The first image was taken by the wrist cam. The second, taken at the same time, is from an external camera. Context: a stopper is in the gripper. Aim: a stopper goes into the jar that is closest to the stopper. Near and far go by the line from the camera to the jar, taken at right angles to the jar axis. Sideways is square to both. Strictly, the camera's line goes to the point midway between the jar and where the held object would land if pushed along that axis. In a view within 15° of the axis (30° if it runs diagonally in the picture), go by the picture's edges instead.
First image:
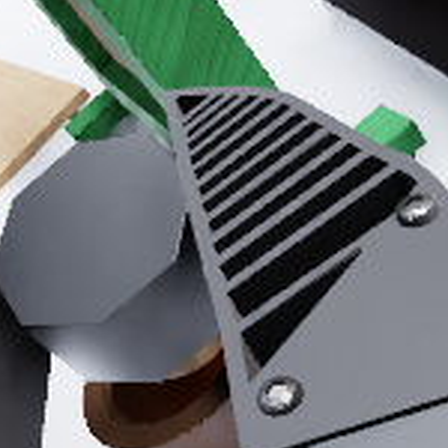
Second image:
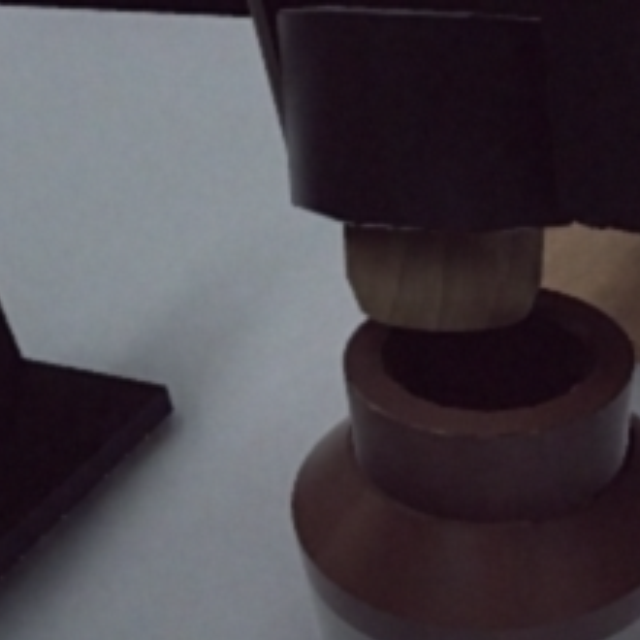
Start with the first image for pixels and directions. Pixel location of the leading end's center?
(177, 322)

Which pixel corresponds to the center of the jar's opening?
(165, 357)

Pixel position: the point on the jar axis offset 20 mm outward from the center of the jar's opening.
(90, 281)

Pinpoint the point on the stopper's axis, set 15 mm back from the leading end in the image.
(133, 276)

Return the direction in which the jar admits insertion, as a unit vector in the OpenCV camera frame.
[0.61, 0.63, 0.49]

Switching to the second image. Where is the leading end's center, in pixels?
(445, 311)

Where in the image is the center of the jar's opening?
(489, 349)

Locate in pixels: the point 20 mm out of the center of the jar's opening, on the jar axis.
(485, 176)

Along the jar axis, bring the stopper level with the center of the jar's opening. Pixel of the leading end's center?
(446, 342)

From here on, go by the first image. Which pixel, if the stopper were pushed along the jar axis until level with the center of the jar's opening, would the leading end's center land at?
(191, 337)

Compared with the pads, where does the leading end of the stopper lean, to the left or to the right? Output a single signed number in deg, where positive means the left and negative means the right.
-0.1

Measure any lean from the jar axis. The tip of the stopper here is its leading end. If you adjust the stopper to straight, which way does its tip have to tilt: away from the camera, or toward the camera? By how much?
Toward the camera, 15.6 degrees
